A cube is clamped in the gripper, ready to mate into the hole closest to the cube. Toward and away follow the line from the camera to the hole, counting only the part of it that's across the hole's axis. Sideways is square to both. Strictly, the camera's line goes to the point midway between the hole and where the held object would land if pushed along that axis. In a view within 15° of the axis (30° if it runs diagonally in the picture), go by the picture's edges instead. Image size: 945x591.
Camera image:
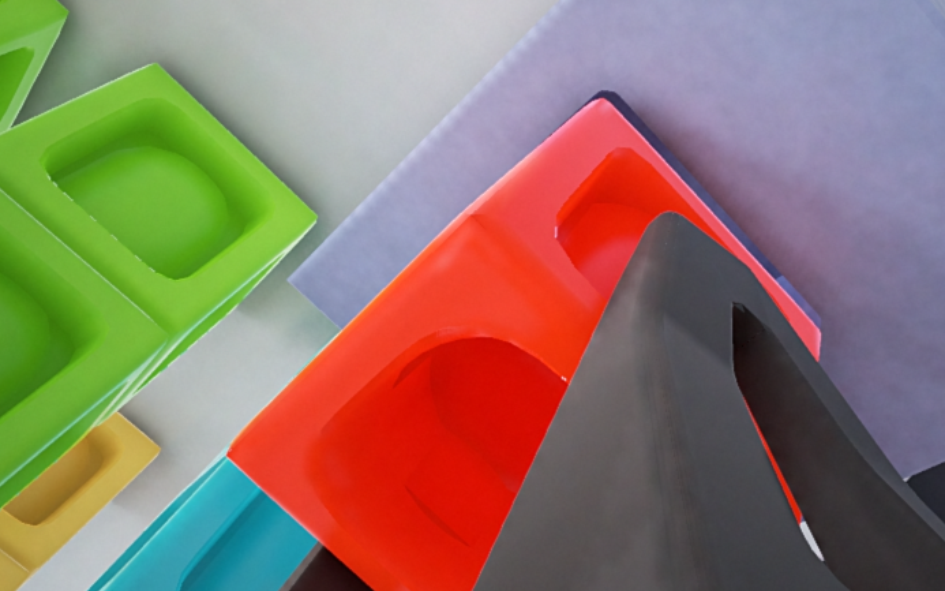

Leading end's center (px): (606, 307)
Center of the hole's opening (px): (611, 289)
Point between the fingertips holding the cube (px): (568, 350)
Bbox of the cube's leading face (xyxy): [405, 89, 827, 483]
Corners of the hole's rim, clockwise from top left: (415, 256), (607, 82), (828, 325), (613, 448)
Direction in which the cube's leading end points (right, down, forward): [0.22, -0.42, 0.88]
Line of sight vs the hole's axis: 38 degrees
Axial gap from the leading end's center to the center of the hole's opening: 7.1 mm
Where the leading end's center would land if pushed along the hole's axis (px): (621, 281)
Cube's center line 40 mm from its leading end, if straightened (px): (491, 513)
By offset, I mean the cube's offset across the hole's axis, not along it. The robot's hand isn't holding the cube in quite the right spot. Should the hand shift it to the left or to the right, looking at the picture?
It should shift it to the left.
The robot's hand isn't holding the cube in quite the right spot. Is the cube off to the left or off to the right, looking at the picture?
It's off to the right.
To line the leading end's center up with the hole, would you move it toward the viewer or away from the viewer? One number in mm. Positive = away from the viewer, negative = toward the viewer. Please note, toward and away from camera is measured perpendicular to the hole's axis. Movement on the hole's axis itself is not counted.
2.3
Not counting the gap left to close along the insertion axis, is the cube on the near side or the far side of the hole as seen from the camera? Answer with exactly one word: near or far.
near
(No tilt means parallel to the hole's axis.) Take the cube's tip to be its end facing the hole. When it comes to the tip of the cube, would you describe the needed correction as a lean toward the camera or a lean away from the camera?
Toward
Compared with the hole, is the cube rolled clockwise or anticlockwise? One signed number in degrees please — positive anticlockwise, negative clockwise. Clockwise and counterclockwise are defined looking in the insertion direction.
2
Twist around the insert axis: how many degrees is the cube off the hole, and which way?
2°, counterclockwise
